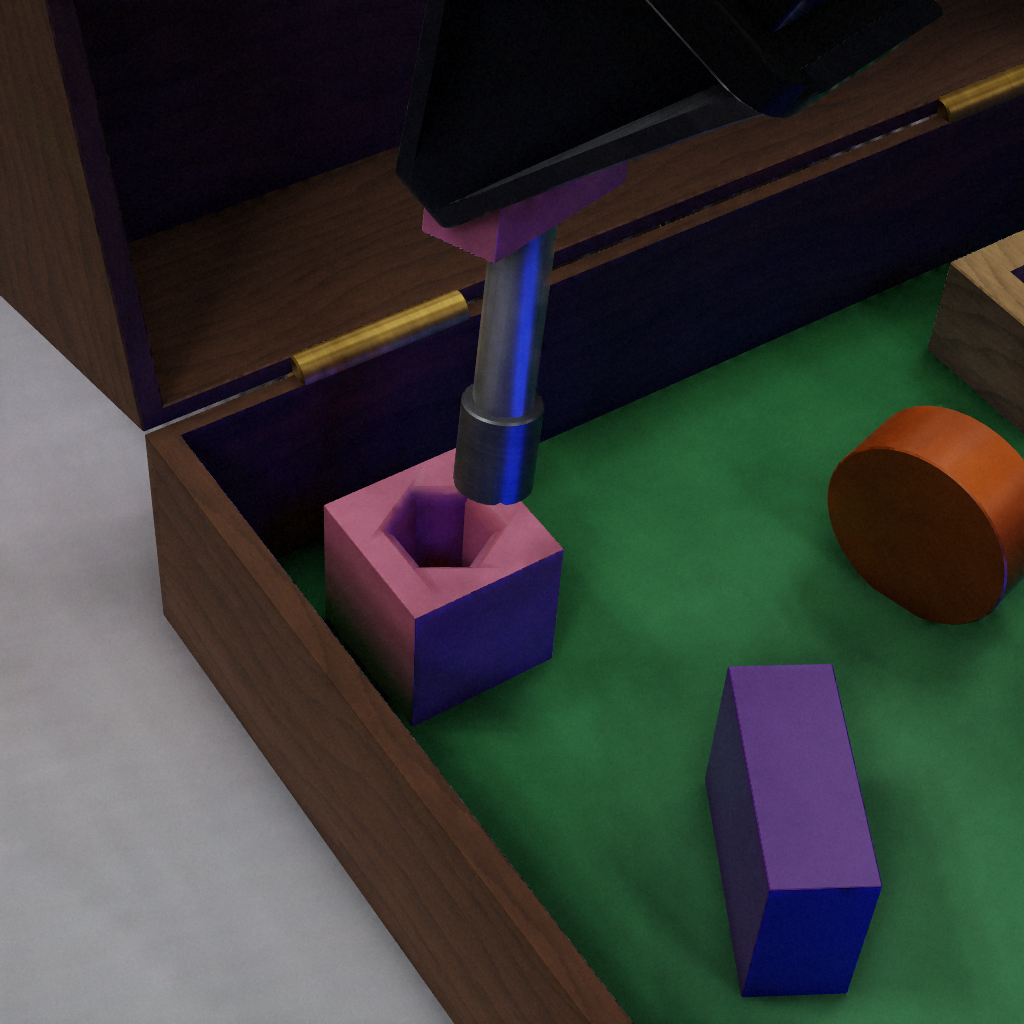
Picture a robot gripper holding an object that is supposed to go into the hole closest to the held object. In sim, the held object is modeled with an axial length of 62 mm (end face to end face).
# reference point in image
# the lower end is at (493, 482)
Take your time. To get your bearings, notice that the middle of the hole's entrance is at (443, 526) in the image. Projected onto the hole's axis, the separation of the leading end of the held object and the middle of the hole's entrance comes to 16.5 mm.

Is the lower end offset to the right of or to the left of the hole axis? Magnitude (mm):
Right, 6.8 mm
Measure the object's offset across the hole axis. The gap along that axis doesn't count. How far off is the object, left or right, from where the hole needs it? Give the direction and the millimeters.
6.8 mm right
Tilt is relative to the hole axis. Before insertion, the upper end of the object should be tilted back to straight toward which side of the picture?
Left
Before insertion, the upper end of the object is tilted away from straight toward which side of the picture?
Right
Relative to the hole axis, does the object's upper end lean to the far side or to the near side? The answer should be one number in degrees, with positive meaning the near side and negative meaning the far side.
-10
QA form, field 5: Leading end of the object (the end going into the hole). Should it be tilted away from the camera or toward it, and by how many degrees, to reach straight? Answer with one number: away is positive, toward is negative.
10°
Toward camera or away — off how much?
6.2 mm toward the camera.
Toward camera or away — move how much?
6.2 mm away from the camera.
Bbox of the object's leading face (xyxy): [452, 459, 533, 507]
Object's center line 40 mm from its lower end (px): (523, 234)
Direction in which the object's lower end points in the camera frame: [-0.10, 0.80, 0.60]
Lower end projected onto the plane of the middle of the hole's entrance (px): (487, 560)
